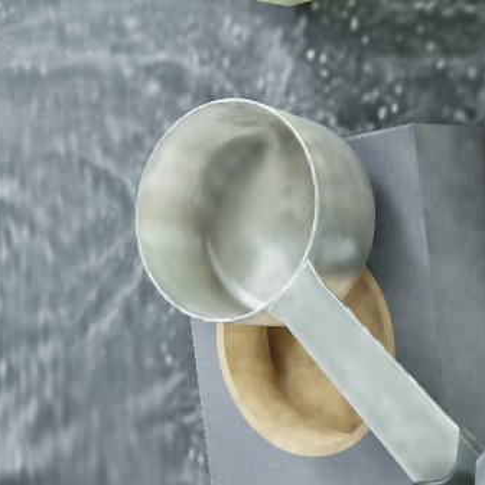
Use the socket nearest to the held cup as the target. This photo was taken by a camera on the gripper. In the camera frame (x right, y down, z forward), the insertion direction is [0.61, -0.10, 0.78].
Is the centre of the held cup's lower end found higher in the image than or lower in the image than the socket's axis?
higher
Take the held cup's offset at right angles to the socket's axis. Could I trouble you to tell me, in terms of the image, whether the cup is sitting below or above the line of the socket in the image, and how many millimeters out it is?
Above, 25 mm
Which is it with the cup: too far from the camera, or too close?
Too close to the camera, 9 mm.
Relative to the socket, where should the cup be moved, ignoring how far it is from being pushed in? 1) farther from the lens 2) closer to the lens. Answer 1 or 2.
1
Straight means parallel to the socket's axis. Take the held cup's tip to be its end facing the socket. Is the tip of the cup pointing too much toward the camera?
No
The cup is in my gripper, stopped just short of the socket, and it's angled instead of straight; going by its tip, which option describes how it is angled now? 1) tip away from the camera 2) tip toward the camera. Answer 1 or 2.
1
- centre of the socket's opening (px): (300, 342)
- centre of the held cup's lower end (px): (290, 224)
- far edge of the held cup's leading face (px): (210, 234)
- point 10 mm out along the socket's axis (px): (269, 348)
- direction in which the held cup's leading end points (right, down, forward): [0.51, 0.04, 0.86]
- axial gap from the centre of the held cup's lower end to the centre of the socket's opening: 9 mm
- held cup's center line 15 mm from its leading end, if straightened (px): (241, 227)
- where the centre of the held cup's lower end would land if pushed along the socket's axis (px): (317, 222)
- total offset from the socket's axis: 27 mm
